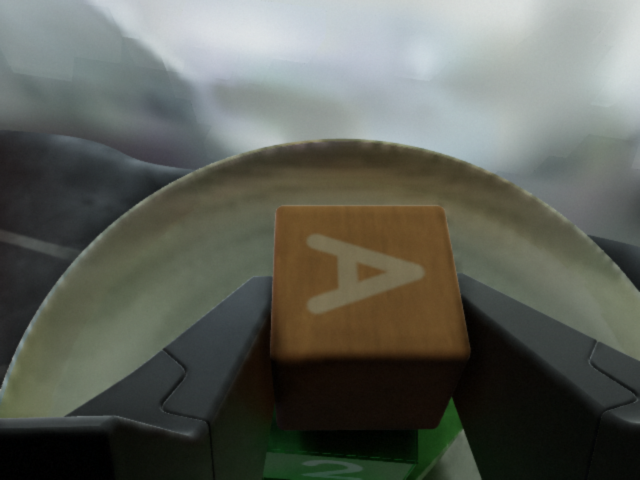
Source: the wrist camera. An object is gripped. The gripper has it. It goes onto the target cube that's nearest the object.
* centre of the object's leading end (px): (354, 358)
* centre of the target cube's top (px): (338, 375)
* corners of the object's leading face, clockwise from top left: (280, 295), (420, 294), (439, 431), (276, 433)
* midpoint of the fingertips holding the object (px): (346, 303)
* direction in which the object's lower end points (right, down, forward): [-0.02, 0.61, 0.79]
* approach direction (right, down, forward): [-0.01, 0.51, 0.86]
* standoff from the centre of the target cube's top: 2.7 mm
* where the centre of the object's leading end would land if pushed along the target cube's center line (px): (353, 363)
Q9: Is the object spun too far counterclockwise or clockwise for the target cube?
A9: Counterclockwise
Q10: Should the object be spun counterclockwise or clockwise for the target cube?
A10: Clockwise
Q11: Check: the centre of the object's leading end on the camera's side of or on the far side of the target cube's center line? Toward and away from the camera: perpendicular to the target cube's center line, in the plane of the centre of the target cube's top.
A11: far side
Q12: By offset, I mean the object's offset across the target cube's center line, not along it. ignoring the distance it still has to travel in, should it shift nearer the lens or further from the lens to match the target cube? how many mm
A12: nearer the lens, 2.9 mm
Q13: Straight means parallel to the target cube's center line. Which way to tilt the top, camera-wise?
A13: Toward the camera.
